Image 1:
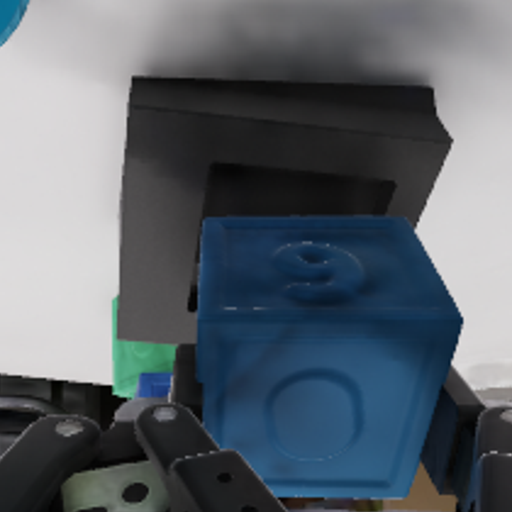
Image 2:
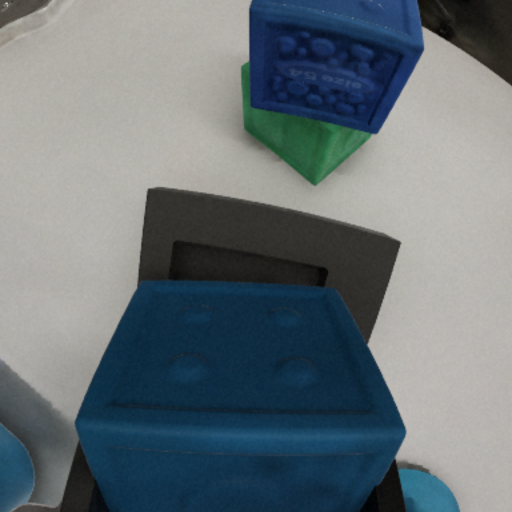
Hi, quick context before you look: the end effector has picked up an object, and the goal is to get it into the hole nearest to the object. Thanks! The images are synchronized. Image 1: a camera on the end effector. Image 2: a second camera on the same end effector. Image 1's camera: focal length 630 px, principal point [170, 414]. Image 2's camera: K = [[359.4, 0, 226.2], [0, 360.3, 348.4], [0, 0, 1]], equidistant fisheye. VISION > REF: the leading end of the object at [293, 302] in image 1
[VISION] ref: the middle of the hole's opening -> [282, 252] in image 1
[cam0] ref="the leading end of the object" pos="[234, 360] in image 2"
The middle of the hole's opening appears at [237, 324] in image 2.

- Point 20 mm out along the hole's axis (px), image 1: [289, 289]
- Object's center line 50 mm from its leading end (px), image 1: [313, 409]
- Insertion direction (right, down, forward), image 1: [0.02, -0.74, 0.68]
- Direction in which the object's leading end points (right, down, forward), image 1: [0.06, -0.64, 0.77]
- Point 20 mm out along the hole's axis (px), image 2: [236, 349]
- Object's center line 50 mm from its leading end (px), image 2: [234, 504]
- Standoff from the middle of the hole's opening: 0.0270 m
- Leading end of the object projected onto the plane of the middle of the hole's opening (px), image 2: [236, 325]
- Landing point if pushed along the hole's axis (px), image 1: [284, 251]
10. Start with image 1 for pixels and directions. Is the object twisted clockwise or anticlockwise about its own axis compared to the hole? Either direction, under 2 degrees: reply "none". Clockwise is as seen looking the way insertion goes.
Anticlockwise
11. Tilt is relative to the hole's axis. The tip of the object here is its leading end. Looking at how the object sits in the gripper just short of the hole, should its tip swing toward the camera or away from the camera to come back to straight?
Its tip should swing 8° toward the camera.
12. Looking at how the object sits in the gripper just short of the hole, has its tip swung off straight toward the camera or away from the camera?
Its tip has swung 8° away from the camera.
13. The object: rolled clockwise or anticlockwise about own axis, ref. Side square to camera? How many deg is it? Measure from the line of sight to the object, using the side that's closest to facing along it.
Clockwise, 15 degrees
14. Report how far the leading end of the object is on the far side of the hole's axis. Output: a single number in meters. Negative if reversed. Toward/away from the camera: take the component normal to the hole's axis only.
-0.0002
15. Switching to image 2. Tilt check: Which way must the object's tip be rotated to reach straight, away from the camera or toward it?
The tip must be rotated 8° away from the camera.
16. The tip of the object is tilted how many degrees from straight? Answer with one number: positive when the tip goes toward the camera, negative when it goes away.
+8°
